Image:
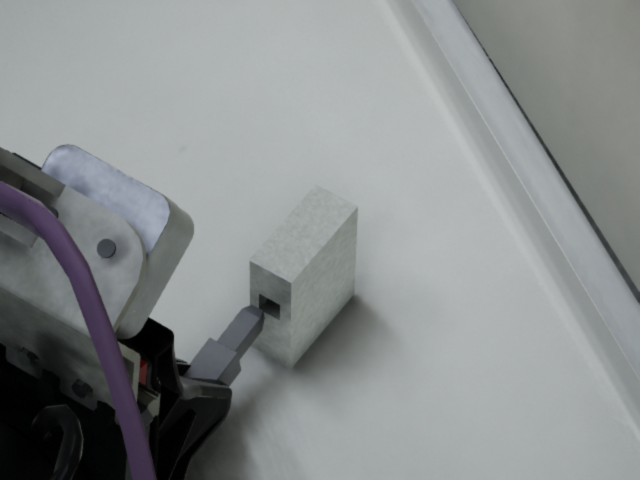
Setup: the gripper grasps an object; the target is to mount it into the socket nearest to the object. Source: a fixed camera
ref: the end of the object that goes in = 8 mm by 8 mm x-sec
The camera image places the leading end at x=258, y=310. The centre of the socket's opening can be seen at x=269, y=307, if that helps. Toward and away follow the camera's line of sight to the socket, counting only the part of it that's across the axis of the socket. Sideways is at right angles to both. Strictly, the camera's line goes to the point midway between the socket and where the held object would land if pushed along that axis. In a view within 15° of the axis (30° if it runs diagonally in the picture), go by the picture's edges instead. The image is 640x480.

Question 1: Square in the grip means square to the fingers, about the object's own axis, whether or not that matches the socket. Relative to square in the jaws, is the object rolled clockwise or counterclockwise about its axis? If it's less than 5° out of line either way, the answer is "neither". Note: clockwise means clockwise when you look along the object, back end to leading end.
neither
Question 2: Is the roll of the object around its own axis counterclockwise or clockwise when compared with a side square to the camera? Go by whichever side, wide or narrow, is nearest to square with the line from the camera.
counterclockwise
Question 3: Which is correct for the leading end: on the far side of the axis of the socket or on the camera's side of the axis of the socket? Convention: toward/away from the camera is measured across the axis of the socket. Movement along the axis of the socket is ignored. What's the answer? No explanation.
far side
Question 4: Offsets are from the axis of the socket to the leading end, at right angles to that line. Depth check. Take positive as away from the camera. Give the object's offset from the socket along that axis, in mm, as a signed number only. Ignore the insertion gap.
+4
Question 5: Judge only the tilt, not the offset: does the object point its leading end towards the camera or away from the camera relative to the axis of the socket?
towards
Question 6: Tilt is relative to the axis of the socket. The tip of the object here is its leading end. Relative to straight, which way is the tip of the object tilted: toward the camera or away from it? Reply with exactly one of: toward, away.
toward
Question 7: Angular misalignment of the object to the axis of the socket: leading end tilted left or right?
left
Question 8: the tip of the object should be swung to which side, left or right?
right
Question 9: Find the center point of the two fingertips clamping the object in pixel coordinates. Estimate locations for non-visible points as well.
x=206, y=363
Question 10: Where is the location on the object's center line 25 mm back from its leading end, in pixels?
x=217, y=364
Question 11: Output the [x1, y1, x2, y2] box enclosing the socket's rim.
[258, 293, 280, 320]
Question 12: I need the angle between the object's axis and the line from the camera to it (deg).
67°
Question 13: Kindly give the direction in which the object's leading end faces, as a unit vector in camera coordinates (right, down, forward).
[0.55, -0.72, 0.42]
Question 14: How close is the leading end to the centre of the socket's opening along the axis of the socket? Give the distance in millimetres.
2 mm
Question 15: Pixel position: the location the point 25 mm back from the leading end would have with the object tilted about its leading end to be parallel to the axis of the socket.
x=216, y=358
